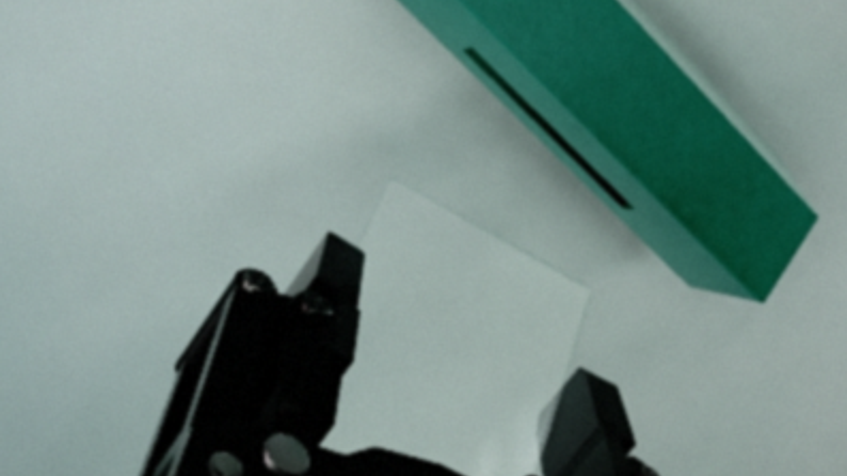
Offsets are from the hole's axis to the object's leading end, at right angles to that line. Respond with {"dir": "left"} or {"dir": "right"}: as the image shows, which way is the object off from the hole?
{"dir": "right"}
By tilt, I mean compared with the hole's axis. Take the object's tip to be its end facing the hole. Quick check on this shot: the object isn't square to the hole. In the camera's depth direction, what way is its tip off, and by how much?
Away from the camera, 13°
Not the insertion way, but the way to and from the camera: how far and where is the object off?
8 mm too close to the camera
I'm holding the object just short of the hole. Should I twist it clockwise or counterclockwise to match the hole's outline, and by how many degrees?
Clockwise, 7 degrees.
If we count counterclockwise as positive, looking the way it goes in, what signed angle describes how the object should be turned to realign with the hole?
-7°
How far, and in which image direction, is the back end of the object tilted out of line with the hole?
15° to the right
